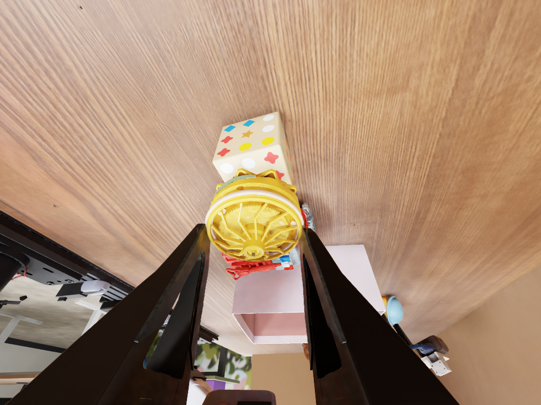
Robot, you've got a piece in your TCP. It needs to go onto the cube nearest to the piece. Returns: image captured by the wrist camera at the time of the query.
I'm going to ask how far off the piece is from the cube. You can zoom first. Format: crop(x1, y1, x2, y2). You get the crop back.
crop(130, 20, 420, 310)
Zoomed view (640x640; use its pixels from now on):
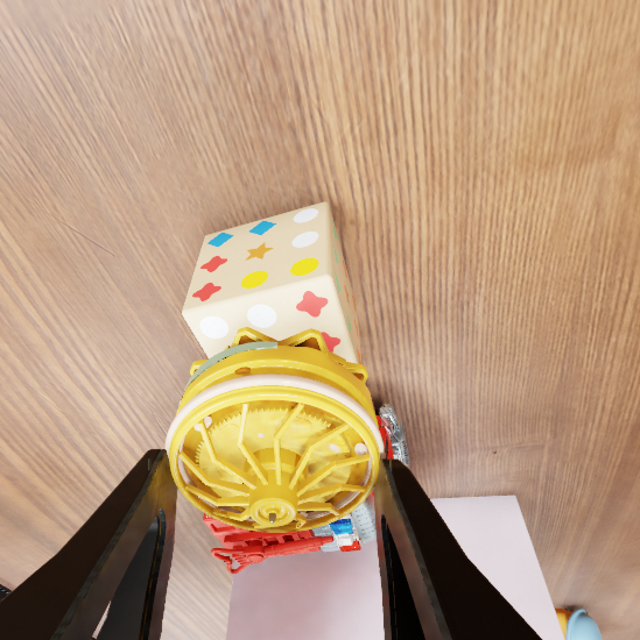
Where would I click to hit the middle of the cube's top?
x=279, y=353
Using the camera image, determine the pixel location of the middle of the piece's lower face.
x=279, y=402
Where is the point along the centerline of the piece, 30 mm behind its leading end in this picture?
x=274, y=490
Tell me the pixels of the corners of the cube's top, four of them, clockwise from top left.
x=179, y=314, x=331, y=275, x=365, y=388, x=240, y=413
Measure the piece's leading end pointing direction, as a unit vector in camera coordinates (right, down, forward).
[-0.01, -0.65, 0.76]
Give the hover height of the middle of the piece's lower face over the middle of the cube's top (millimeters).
35.4 mm
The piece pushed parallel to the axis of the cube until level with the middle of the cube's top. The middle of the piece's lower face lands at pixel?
x=284, y=321
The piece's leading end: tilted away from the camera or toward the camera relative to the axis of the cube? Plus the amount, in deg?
Away, 6°
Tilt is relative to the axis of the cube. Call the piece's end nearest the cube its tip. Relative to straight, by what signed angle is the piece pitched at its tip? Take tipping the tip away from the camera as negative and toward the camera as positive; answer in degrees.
-6°
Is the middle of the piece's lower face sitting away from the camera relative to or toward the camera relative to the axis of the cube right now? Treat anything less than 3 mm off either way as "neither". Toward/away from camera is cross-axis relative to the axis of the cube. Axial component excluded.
Toward
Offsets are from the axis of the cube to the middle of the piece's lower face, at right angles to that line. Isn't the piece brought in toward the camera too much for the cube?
Yes
